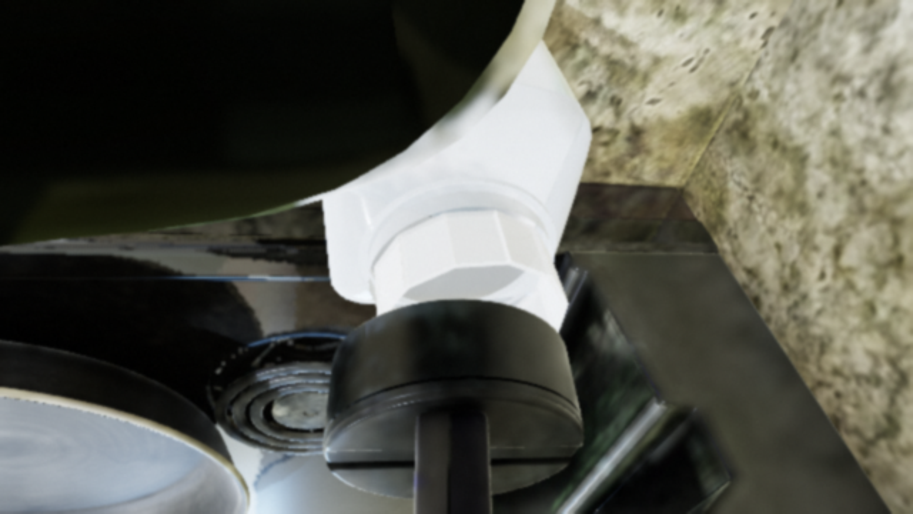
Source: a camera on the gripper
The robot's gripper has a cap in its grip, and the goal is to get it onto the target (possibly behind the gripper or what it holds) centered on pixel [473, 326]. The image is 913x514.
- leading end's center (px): (450, 367)
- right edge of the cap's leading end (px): (566, 354)
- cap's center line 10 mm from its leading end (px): (452, 406)
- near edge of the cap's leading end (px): (433, 298)
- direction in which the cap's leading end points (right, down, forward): [-0.06, -0.75, 0.66]
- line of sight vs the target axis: 55°
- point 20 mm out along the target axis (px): (488, 397)
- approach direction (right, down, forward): [-0.15, -0.72, 0.68]
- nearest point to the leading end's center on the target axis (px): (481, 363)
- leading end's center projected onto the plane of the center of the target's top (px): (444, 330)
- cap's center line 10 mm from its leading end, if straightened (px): (456, 405)
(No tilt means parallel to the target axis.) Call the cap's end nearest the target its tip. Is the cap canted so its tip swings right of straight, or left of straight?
Right
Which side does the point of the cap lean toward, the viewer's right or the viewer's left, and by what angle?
The viewer's right, 5°
